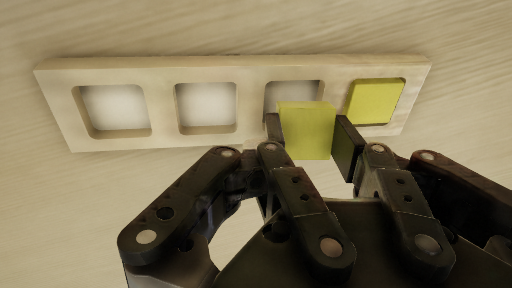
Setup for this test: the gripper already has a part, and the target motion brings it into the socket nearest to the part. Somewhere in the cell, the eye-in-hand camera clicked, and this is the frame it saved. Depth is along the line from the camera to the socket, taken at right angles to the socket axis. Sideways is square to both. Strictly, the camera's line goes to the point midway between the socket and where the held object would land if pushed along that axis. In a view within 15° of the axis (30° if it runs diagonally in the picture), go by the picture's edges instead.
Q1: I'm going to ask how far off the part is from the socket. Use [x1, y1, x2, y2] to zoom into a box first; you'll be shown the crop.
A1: [250, 60, 370, 180]
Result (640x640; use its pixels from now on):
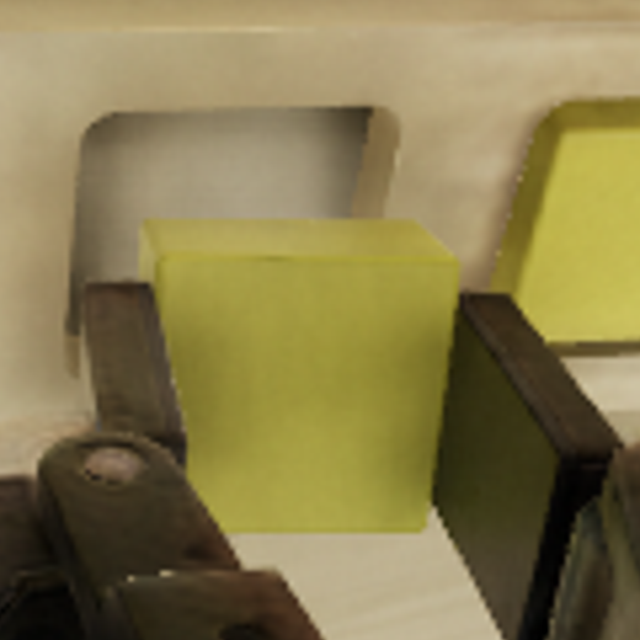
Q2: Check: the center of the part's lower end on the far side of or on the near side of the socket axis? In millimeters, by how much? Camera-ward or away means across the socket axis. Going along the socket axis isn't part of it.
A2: 8.4 mm to the far side
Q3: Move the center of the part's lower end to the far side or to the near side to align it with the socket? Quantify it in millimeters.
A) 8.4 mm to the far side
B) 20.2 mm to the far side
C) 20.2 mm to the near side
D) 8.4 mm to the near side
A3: D
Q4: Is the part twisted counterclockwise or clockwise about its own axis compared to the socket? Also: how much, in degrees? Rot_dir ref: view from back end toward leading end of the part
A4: 0.3° clockwise
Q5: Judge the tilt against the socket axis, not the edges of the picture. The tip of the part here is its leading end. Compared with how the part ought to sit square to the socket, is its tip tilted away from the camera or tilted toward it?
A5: Away from the camera
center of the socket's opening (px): [225, 251]
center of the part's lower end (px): [269, 350]
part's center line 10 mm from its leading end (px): [286, 379]
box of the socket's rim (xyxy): [60, 104, 408, 384]
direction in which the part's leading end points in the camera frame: [-0.05, -0.37, 0.93]
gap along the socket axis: 8.9 mm
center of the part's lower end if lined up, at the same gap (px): [244, 297]
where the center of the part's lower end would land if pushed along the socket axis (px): [250, 304]
